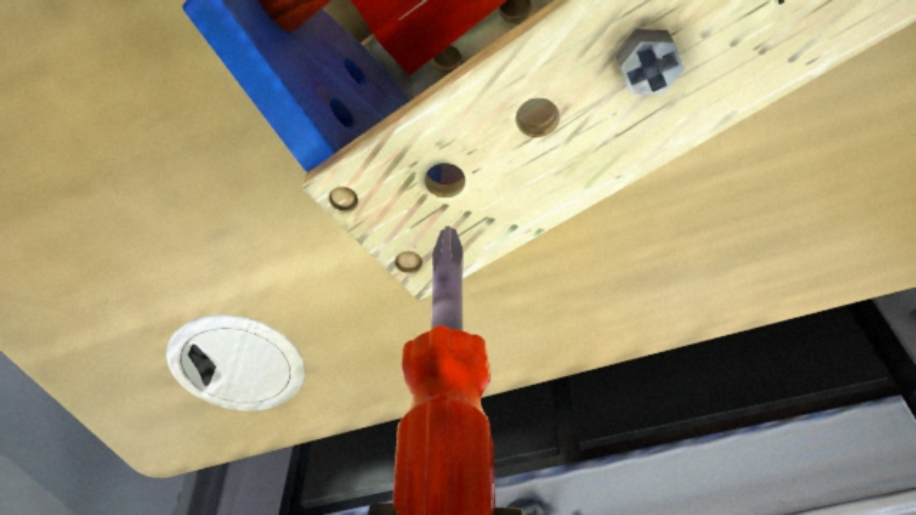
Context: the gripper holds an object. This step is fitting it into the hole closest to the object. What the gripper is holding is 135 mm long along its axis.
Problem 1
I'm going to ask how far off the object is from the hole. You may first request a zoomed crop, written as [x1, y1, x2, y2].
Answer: [370, 120, 540, 290]
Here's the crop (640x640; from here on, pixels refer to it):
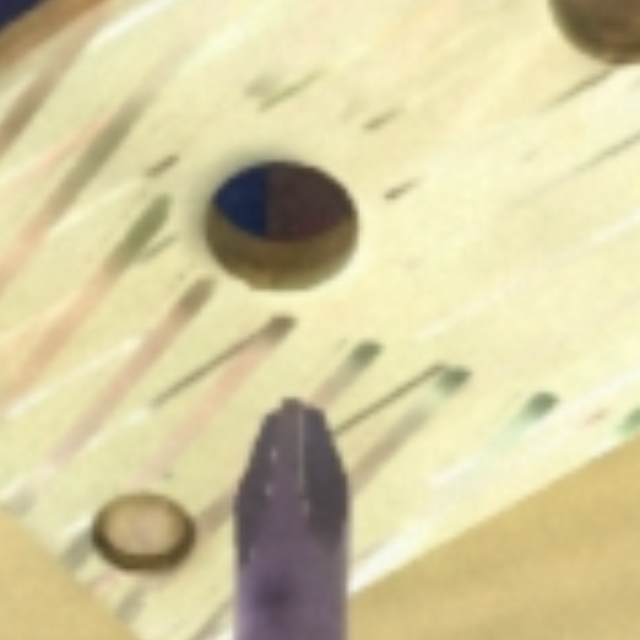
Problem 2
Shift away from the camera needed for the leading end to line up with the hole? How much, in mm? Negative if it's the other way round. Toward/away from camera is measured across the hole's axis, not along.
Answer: -4.2
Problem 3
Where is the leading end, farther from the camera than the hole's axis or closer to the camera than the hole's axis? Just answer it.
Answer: Farther
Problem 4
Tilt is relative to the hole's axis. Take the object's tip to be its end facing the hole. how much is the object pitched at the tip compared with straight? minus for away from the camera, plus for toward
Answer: +3°
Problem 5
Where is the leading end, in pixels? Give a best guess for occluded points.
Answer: (295, 414)
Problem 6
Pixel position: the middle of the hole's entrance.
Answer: (282, 228)
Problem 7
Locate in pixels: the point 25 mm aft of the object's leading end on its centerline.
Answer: (291, 606)
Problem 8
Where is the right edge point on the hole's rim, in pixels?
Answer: (360, 231)
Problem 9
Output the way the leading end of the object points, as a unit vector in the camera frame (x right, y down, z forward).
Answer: [0.00, -0.67, 0.74]
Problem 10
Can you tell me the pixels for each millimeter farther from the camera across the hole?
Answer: 8.8
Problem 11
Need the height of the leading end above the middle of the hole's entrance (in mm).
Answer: 24.4 mm
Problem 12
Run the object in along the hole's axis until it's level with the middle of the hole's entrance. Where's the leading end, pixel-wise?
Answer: (299, 265)
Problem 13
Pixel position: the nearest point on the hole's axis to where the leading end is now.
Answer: (277, 376)
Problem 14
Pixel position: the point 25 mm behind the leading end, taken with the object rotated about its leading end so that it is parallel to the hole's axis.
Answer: (290, 592)
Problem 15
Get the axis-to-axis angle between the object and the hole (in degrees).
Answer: 3°
